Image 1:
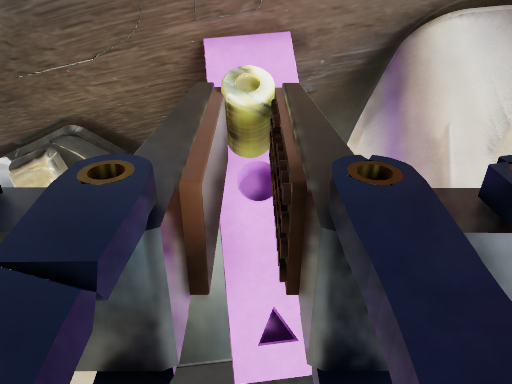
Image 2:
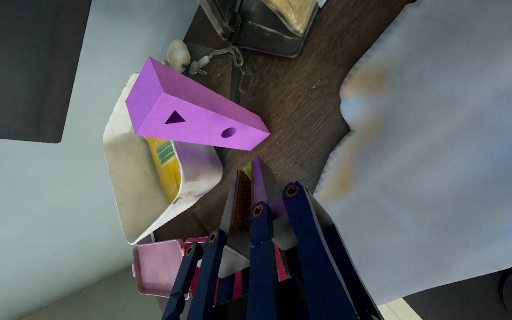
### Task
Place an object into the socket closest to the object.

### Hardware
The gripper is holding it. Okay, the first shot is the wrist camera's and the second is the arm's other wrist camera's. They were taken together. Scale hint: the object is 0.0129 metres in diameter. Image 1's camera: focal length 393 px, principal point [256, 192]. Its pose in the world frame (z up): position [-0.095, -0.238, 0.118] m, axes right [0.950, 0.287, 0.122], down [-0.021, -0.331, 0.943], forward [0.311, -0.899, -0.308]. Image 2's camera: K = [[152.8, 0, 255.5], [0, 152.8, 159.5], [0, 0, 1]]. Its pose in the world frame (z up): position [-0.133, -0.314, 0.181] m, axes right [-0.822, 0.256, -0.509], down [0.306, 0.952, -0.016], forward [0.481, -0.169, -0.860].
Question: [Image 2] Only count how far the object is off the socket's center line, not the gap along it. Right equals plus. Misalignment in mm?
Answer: 2.3 mm
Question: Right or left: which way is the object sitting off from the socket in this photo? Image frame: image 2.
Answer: right
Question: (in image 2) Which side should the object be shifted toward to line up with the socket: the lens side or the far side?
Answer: the far side
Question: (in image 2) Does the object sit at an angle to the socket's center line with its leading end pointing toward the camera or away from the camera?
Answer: Toward
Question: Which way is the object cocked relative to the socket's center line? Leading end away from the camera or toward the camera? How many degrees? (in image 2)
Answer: Toward, 10°
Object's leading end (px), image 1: [249, 140]
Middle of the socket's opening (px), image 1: [258, 180]
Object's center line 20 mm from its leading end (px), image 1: [248, 91]
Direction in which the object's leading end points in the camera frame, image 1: [0.00, 0.49, 0.87]
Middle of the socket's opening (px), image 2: [228, 132]
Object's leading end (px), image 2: [248, 164]
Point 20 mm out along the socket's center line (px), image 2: [237, 149]
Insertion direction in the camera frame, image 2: [-0.47, -0.83, 0.29]
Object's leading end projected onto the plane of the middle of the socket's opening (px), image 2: [230, 130]
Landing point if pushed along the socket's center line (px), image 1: [249, 185]
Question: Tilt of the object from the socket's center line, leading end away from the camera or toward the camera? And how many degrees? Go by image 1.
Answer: Toward, 11°
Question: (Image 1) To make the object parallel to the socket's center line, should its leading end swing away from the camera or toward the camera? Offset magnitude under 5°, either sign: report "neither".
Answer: Away
